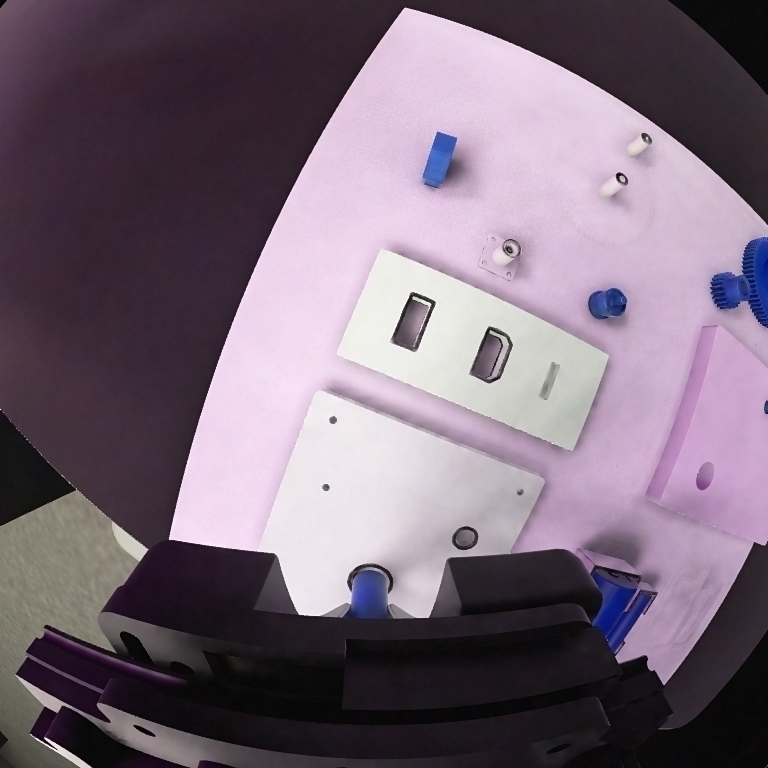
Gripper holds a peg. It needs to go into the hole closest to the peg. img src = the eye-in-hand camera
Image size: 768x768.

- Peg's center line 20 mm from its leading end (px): (369, 608)
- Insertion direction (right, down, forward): [-0.02, -0.07, 1.00]
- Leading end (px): (370, 583)
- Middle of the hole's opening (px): (370, 583)
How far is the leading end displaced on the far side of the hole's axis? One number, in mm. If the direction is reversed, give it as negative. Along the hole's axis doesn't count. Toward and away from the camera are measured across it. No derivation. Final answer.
-2.1
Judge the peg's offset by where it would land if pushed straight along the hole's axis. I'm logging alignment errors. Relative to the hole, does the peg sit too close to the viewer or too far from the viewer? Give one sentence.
It sits too close to the viewer.
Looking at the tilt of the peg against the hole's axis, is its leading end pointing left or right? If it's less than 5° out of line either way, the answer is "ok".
ok
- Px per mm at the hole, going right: 2.1
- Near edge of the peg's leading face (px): (370, 569)
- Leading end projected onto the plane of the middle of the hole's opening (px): (370, 579)
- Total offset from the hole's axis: 2.1 mm
